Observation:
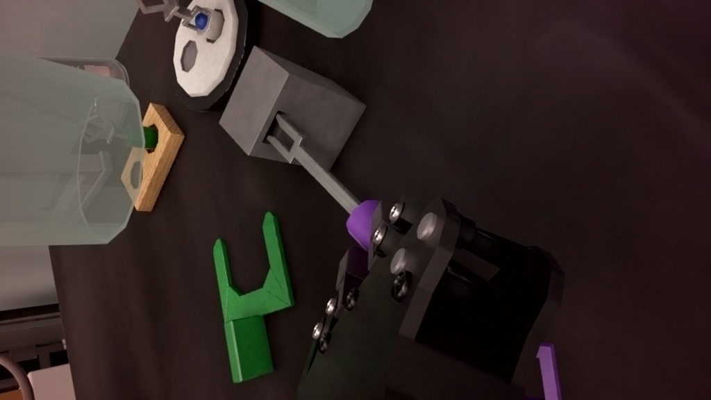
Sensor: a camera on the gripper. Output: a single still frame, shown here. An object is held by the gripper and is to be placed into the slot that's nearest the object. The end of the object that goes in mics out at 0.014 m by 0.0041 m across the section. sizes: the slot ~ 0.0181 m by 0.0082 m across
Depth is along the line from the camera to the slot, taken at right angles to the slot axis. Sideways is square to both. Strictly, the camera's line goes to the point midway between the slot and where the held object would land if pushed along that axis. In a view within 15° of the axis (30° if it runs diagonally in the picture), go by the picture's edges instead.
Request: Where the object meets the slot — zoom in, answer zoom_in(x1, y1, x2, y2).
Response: zoom_in(220, 90, 320, 190)
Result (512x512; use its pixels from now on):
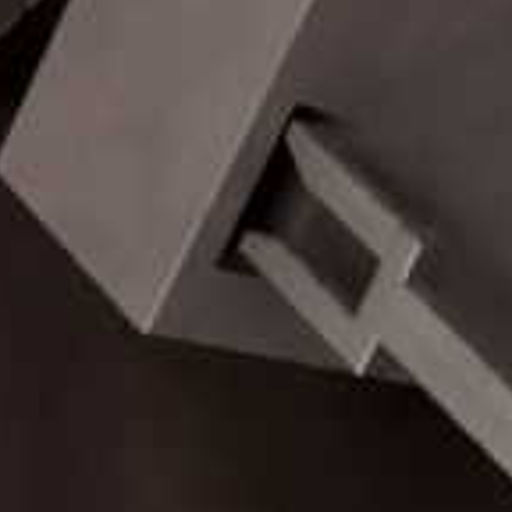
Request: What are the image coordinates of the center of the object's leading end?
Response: (280, 187)
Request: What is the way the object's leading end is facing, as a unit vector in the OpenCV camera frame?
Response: [-0.61, -0.60, 0.52]
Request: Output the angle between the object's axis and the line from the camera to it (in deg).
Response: 44
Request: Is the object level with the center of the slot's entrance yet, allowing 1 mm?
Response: yes
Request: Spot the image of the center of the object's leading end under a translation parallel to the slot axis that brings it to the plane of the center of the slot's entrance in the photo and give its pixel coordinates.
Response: (277, 183)
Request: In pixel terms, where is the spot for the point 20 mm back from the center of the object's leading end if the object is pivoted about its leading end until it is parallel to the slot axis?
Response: (394, 296)
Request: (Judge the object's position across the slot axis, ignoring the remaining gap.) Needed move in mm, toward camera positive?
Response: -1.9 mm
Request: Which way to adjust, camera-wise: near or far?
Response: Far.
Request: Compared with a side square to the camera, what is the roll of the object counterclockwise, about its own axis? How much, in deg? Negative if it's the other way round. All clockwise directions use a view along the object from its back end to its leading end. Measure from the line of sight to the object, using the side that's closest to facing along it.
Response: 28
